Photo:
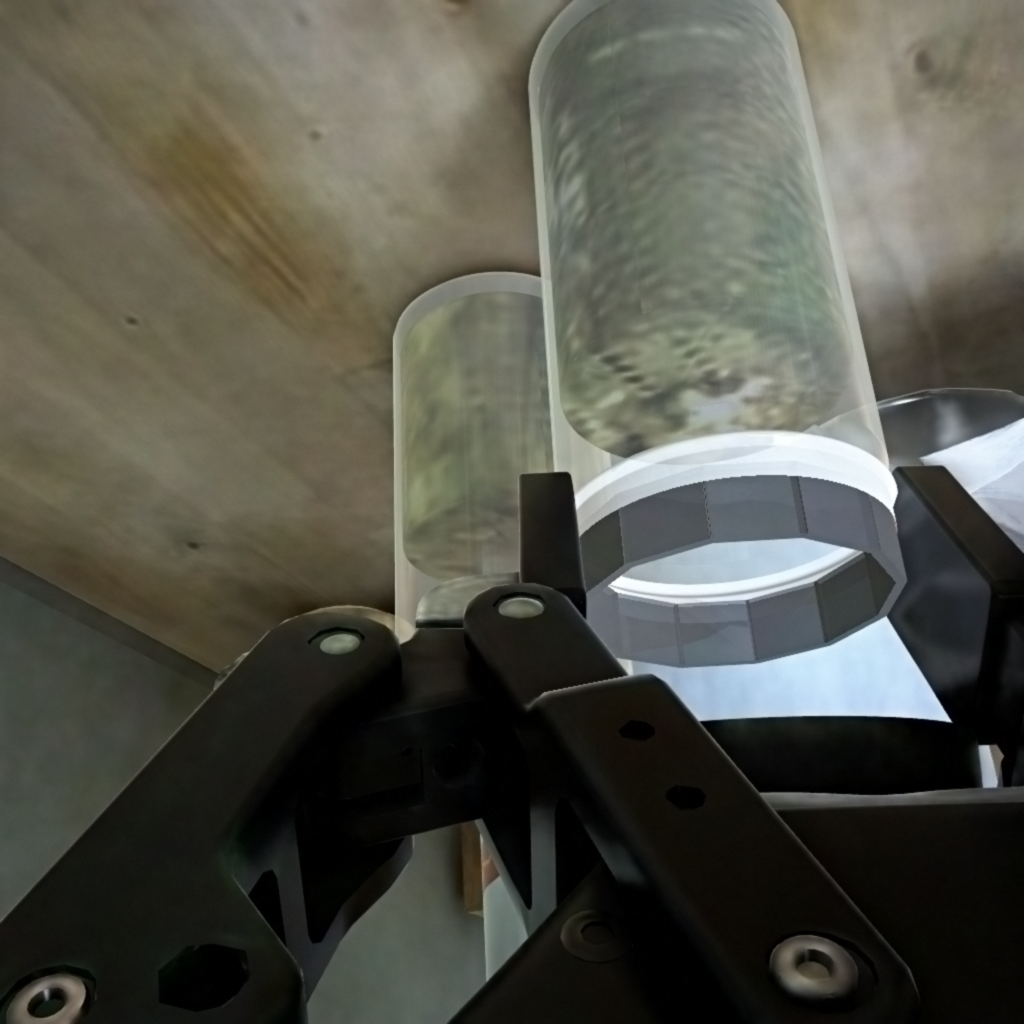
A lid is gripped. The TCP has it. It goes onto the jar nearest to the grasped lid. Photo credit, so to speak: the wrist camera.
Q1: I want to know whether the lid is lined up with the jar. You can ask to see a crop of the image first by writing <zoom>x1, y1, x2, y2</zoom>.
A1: <zoom>434, 330, 1024, 920</zoom>
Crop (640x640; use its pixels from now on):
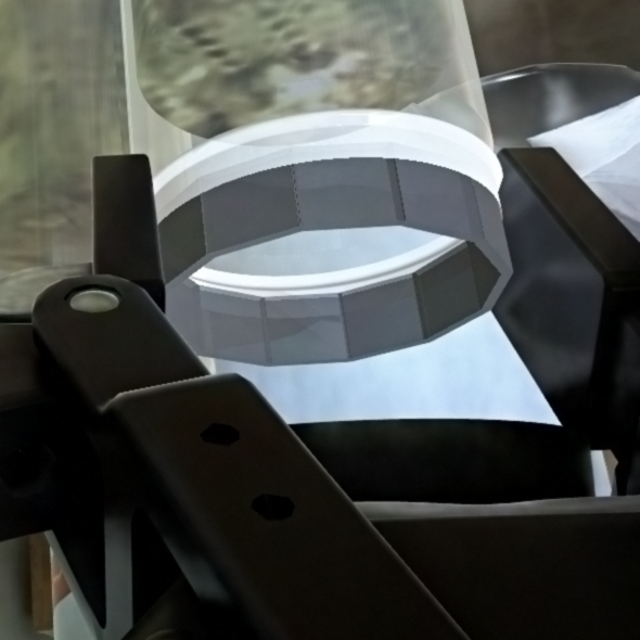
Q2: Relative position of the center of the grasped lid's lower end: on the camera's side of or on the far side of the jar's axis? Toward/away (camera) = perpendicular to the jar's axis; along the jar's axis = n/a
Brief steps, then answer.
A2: Leading end at (353, 448), jar at (328, 303)
Gap along the axis ≈ 20.2 mm
Pushed straight on, it lands at (327, 287)
Its miss has a component of 16.3 px towards the camera
Scale that way ≈ 3.21 px/mm
Offset = 16.3 / 3.21 = 5.1 mm
So: Camera's side
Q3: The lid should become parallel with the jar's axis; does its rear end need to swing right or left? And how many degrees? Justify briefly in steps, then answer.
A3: Leading end at (353, 448)
10 mm back along its center line: (360, 538)
If it were straight, that would be at (367, 535)
The difference has a component of 7.3 px left
At about 9.15 px/mm, that's 7.3 / 9.15 = 0.8 mm
Its rear end leans asin(0.8 / 10) = 5° that way, so its leading end points right
So: Right, 5°
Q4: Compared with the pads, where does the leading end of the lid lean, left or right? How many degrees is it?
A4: 0°
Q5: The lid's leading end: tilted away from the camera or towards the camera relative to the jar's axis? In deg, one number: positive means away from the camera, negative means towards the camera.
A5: -11
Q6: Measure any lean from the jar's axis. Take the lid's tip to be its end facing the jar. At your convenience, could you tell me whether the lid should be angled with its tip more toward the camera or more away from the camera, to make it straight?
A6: Away
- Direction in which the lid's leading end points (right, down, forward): [-0.02, -0.96, 0.30]
